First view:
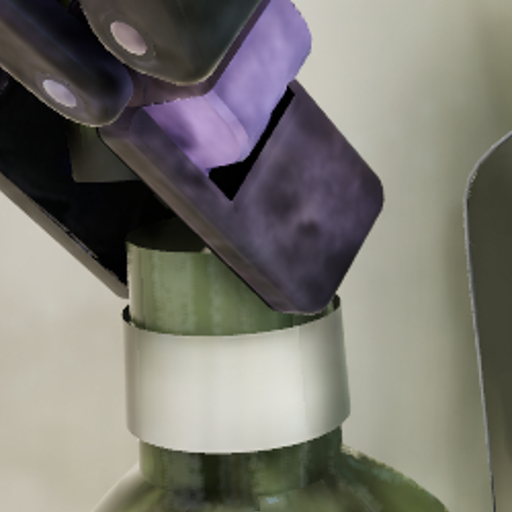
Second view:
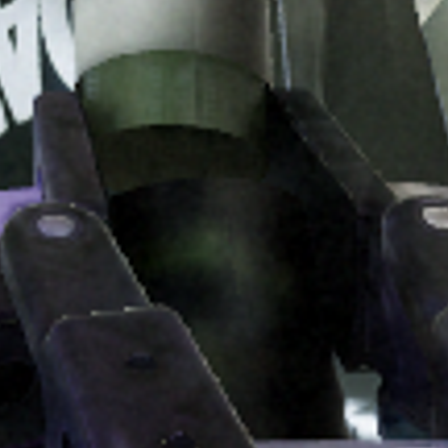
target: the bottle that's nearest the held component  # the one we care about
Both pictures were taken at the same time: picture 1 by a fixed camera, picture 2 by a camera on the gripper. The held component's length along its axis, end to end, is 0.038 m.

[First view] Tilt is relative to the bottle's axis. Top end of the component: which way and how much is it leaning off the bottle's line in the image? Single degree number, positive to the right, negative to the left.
-4°
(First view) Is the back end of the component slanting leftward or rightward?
It slants leftward.
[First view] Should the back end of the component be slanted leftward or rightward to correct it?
It should be slanted rightward.
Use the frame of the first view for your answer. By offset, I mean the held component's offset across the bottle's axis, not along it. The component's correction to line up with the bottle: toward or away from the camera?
Away
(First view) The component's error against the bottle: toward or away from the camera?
Toward
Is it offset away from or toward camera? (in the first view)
Toward
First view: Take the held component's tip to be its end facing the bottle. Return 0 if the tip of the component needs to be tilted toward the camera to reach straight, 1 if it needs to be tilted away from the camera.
1
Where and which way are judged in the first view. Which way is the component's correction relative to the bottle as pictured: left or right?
Right
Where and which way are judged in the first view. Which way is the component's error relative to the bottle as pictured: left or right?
Left
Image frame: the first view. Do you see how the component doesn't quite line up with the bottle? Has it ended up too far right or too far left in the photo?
It's ended up too far left.
